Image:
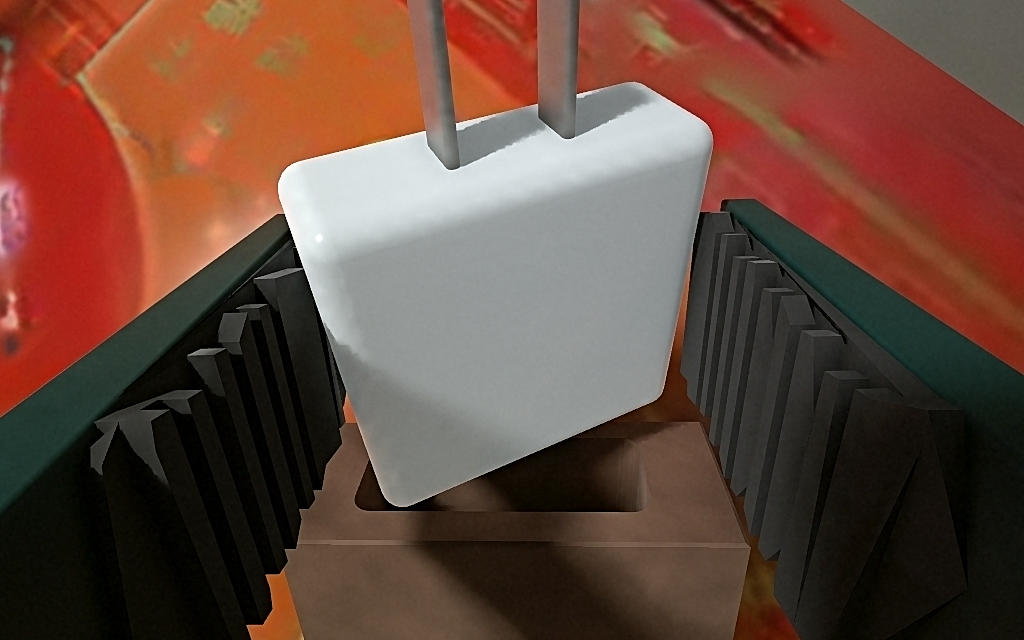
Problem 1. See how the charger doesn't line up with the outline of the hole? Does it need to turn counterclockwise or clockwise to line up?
clockwise
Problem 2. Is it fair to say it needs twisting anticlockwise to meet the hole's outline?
No
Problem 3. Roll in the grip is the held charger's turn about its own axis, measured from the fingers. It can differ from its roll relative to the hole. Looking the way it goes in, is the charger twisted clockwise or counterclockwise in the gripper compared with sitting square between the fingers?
It's twisted counterclockwise in the gripper.
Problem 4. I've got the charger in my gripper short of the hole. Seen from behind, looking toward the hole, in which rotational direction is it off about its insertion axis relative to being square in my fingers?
Counter-clockwise
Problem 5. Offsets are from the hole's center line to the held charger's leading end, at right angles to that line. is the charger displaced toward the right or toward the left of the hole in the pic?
toward the right
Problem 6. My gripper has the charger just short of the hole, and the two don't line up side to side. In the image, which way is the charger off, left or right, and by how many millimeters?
Right, 2.5 mm
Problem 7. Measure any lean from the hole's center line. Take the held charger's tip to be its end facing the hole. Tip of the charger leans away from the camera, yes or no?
Yes
